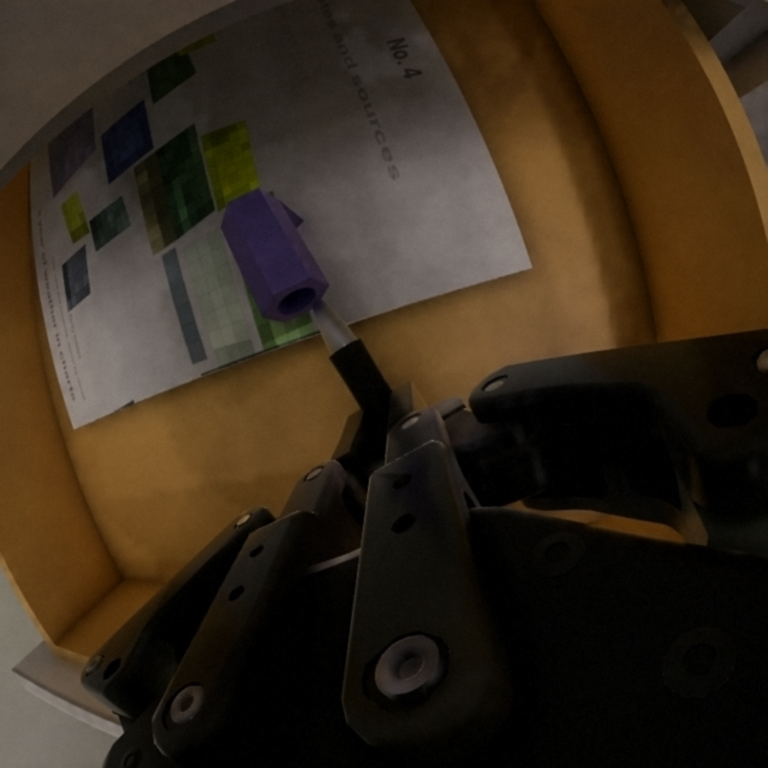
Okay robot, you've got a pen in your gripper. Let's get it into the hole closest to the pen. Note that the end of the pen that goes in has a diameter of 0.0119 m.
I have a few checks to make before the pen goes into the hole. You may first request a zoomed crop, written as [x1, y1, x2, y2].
[220, 240, 430, 450]
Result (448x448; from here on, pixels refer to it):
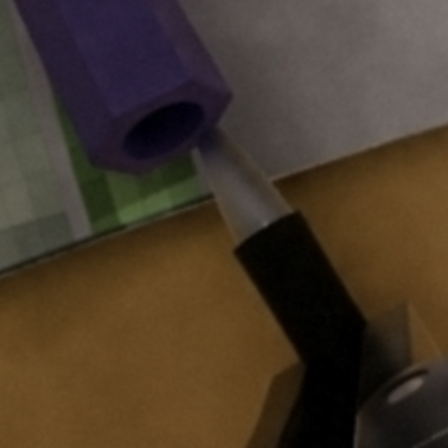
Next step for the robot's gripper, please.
Tilt the pen's tail end 14° towards the camera, pivoting on its leading end. Shift the pen 5.4 mm left and 4.5 mm towards the camera. Then slide it straight in.
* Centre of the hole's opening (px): [163, 131]
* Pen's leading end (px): [206, 132]
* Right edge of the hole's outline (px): [203, 108]
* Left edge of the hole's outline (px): [123, 154]
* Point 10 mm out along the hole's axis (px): [194, 187]
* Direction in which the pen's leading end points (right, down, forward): [-0.52, -0.85, -0.05]
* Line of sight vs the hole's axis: 62°
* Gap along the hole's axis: 1.3 mm
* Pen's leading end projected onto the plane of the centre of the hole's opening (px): [202, 125]
